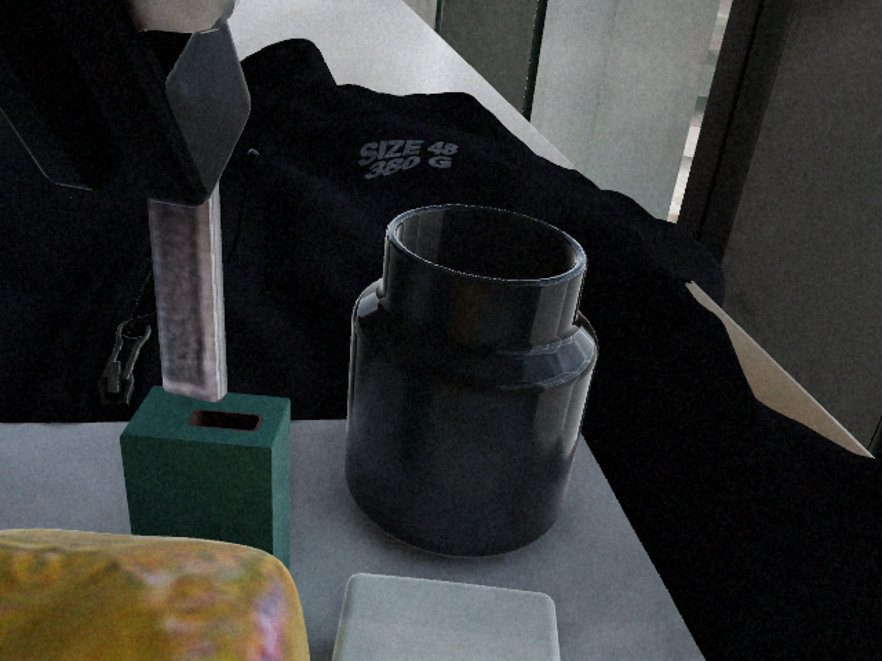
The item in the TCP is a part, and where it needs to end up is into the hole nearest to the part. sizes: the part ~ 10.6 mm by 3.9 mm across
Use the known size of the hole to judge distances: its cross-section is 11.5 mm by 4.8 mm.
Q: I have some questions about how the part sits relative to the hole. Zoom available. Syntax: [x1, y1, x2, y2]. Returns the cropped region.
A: [0, 110, 400, 510]
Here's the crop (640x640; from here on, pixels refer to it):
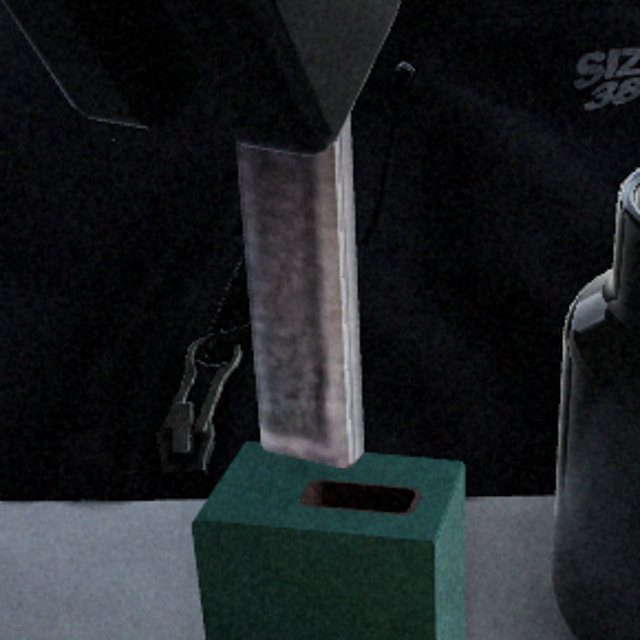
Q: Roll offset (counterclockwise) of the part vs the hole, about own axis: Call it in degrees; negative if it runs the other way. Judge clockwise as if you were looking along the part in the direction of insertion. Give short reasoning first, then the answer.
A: Across its lower end, its midline runs from [267, 444] to [359, 463]
Matched to the hole, that would run from [263, 449] to [363, 458]
So it's rolled about 11° clockwise
Answer: -11
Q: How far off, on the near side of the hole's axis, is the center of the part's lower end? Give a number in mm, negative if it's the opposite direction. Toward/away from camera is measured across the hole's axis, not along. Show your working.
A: Lower end at [313, 454], hole at [361, 496]
Gap along the axis ≈ 8.1 mm
Pushed straight in, it lands at [317, 516]
Its miss has a component of 15.2 px to the near side
Scale that way ≈ 5.21 px/mm
Offset = 15.2 / 5.21 = 2.9 mm
Answer: 2.9
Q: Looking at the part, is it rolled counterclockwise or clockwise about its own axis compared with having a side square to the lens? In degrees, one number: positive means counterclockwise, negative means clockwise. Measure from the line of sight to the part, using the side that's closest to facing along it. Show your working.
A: Across its lower end, its midline runs from [267, 444] to [359, 463]
Square to the camera, that would run from [261, 458] to [364, 450]
So it's rolled about 30° clockwise
Answer: -30
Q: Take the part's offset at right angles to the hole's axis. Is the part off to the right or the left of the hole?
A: It's off to the left.
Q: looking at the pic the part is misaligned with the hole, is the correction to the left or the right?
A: to the right
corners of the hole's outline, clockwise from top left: [316, 480], [417, 489], [407, 514], [303, 504]
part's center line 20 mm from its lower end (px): [303, 284]
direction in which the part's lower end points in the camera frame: [-0.09, 0.88, 0.46]
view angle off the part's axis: 58 degrees
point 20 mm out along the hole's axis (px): [354, 341]
